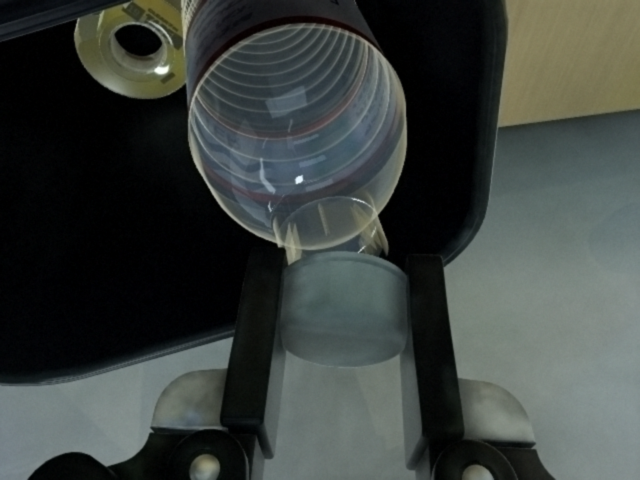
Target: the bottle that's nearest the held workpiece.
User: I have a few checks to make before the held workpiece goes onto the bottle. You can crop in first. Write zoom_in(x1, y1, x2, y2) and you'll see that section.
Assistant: zoom_in(220, 160, 460, 400)
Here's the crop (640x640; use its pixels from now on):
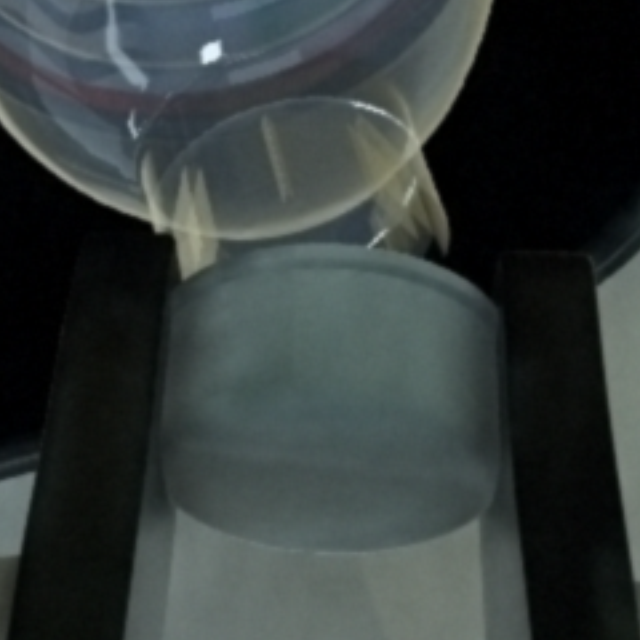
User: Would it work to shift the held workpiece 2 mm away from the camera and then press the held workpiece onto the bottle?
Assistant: Not yet. Swing the held workpiece's back end 15.1 degrees right, pivoting on its leading end. Then make that move, and slide it straight on.
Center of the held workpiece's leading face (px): (329, 348)
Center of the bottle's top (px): (310, 270)
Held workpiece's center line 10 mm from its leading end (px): (326, 459)
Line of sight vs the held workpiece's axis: 58.0 degrees
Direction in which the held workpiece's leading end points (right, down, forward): [0.06, -0.79, 0.61]
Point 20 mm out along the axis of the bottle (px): (368, 472)
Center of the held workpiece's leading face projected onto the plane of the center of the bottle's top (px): (304, 258)
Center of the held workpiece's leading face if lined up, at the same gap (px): (336, 359)
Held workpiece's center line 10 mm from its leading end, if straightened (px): (360, 455)
